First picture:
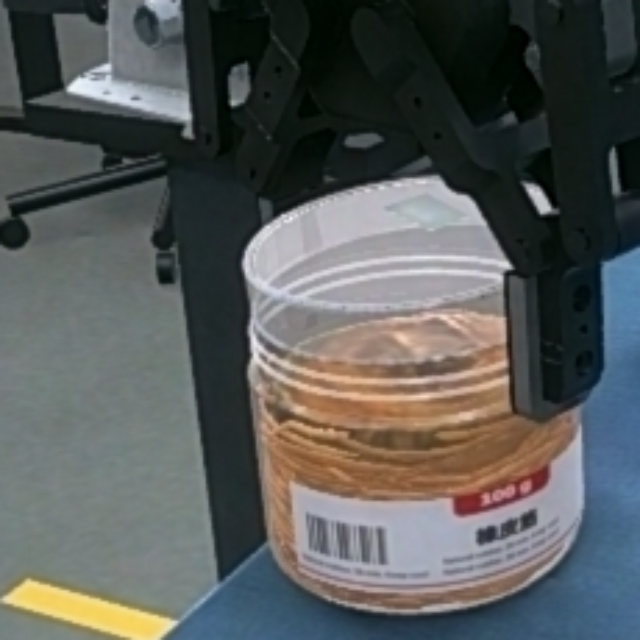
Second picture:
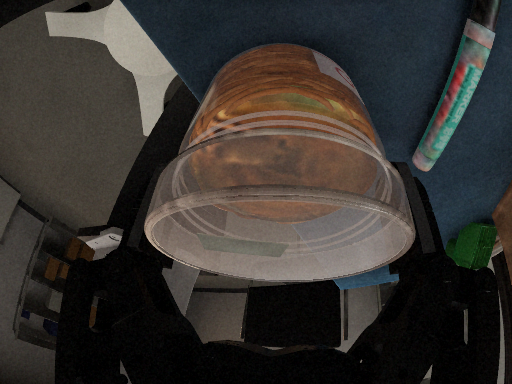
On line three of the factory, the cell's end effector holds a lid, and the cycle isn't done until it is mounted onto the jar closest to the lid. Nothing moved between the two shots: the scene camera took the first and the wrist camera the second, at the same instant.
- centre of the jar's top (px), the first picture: [411, 311]
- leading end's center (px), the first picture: [419, 289]
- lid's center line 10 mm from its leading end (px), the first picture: [414, 252]
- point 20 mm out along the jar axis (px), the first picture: [406, 235]
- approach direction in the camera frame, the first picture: [0.03, 0.92, 0.38]
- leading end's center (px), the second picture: [280, 220]
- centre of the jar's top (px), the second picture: [281, 212]
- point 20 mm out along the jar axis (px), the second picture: [280, 266]
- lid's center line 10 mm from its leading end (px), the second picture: [279, 248]
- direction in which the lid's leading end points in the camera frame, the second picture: [0.08, -0.85, 0.52]
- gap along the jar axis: 5 mm
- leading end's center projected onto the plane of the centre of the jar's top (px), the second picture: [280, 207]
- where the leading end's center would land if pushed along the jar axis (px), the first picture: [420, 307]

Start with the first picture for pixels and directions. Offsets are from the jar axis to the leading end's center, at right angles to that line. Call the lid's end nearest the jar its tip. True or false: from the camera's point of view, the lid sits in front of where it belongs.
False

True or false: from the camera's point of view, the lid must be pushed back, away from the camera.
False

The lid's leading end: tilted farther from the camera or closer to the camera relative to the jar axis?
farther

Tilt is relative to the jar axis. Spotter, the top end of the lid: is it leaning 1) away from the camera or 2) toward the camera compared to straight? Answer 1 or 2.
2

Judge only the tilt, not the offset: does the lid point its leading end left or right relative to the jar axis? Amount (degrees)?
right, 4°

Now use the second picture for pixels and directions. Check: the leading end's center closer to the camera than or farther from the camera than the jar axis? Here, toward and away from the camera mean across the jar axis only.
closer

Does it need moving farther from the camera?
Yes.
